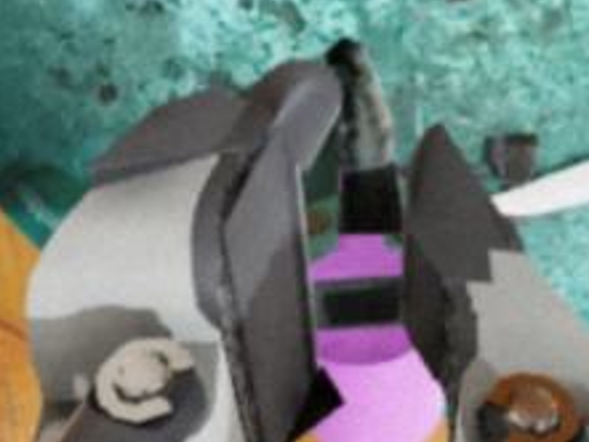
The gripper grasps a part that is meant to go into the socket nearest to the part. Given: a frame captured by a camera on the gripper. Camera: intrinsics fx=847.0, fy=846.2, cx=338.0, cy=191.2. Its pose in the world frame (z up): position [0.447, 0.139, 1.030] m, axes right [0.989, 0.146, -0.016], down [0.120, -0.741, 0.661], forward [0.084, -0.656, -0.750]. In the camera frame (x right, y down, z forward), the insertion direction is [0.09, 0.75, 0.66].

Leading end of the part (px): (370, 224)
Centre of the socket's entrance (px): (362, 302)
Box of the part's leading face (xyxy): [337, 208, 403, 240]
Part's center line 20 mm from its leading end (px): (361, 145)
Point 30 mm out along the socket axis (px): (350, 182)
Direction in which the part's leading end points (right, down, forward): [0.10, 0.59, 0.80]
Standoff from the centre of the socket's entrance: 27 mm
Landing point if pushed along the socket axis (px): (379, 333)

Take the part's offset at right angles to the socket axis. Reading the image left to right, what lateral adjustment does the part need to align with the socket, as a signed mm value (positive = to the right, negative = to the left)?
-3 mm

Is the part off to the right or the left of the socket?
It's off to the right.

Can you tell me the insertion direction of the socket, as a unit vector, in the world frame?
[0.23, -0.97, 0.00]

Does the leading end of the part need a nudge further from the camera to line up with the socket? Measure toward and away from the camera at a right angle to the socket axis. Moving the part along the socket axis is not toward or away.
Yes

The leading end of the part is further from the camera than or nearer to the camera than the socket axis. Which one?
Nearer

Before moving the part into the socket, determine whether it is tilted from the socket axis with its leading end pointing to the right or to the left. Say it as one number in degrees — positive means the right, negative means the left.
1

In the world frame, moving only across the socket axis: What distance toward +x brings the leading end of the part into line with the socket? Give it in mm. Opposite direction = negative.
-3

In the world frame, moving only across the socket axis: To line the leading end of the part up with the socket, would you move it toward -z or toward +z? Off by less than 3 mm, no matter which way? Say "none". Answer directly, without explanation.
-z

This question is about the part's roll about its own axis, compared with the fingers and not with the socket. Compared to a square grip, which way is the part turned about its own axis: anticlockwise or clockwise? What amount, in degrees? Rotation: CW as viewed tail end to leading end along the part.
1° anticlockwise

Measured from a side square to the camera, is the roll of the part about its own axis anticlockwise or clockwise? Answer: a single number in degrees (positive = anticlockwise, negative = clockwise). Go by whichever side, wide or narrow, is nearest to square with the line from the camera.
-4

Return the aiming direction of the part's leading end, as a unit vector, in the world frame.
[0.23, -0.95, -0.22]

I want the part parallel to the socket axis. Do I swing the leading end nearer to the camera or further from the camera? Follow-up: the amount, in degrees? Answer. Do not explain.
12° nearer
